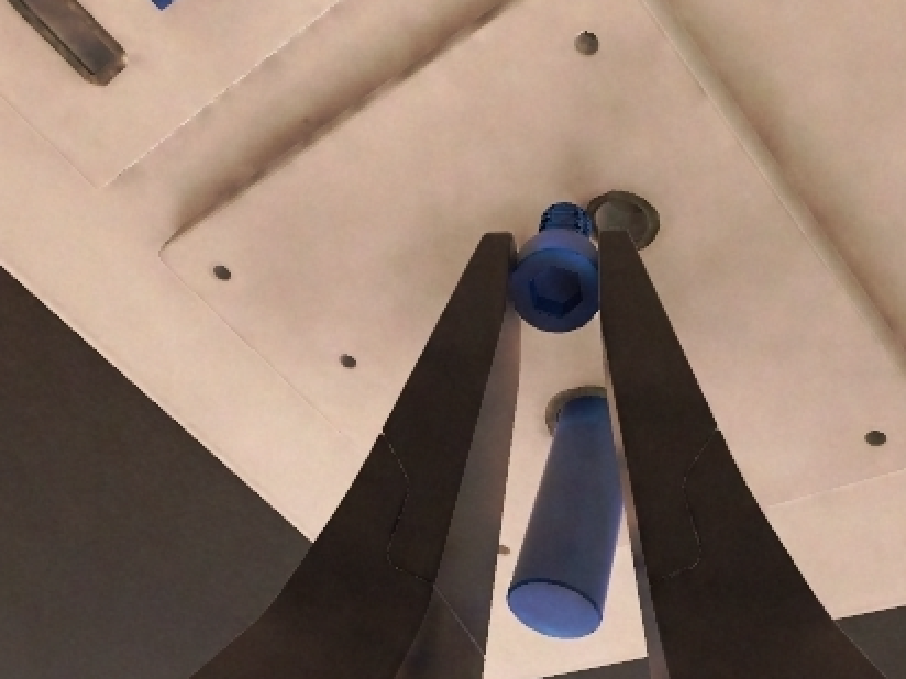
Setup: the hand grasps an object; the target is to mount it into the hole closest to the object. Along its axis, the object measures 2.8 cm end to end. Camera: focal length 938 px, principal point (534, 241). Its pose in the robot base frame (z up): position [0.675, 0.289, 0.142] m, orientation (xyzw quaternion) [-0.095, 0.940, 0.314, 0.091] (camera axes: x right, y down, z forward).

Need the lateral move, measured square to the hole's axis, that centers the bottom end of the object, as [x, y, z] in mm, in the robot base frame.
[-8.6, -0.2, 0.0]

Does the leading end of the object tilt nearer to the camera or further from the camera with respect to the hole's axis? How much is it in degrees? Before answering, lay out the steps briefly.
If it were straight, the object would be seen about 37° from end-on
It's seen about 19° from end-on
Its back end leans 37 - 19 = 18° nearer to the camera, so its leading end points further from the camera
Answer: Further, 18 degrees

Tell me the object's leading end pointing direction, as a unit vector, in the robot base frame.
[0.11, 0.30, -0.95]

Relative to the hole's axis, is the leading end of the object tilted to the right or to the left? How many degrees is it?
Left, 5 degrees

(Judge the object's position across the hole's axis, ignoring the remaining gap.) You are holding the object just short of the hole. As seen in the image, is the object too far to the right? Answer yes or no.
No

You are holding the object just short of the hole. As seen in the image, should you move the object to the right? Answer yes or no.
Yes

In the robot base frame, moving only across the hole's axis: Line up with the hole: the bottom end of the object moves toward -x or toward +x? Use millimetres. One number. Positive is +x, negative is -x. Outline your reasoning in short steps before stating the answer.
Move to the right ≈ 8.5 mm, along [-1.00, 0.09, 0.00]
Move further from the camera ≈ -1.0 mm, along [0.09, 1.00, 0.00]
x: 8.5 × -1.0 + -1.0 × 0.09 = -8.6 mm
Answer: -8.6

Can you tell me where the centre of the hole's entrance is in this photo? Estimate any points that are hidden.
(621, 222)

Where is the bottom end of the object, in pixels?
(565, 225)

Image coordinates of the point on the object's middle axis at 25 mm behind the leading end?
(558, 282)

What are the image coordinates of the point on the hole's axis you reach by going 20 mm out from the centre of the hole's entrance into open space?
(599, 297)

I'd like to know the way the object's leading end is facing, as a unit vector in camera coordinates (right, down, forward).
[0.07, -0.33, 0.94]

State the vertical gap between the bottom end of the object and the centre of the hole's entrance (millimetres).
4.1 mm

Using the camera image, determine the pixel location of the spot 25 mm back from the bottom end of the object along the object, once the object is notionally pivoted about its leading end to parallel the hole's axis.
(529, 323)

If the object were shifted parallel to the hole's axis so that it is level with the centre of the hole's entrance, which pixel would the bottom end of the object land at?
(570, 211)
